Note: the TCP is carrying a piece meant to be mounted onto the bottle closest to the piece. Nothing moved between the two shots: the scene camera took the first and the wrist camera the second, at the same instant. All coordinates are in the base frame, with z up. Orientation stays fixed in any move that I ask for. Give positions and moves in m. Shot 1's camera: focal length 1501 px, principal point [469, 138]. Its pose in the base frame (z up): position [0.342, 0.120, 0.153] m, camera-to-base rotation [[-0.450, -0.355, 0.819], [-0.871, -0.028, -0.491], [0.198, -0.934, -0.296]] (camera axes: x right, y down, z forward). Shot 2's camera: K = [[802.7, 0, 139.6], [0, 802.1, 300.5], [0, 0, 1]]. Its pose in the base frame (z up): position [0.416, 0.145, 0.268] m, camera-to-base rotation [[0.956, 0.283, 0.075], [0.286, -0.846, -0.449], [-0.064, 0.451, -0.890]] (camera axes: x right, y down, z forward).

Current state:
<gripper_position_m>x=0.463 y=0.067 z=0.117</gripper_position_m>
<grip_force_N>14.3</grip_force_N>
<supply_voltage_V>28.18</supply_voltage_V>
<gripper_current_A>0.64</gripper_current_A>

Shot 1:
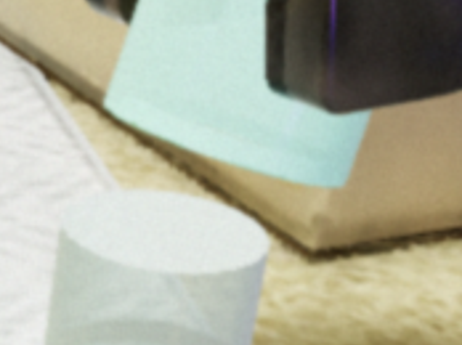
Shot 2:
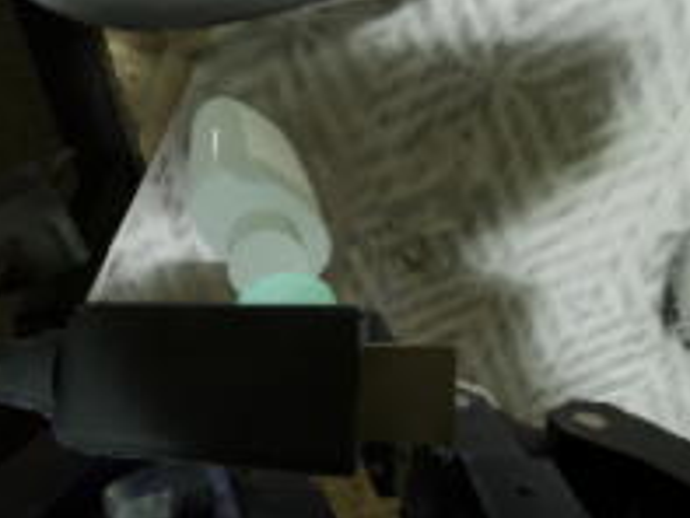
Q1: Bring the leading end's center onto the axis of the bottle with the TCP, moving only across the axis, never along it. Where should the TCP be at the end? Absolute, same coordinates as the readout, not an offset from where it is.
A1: x=0.457 y=0.073 z=0.117
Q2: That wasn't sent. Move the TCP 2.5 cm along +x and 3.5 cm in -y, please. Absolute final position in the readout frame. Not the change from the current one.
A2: x=0.488 y=0.032 z=0.117
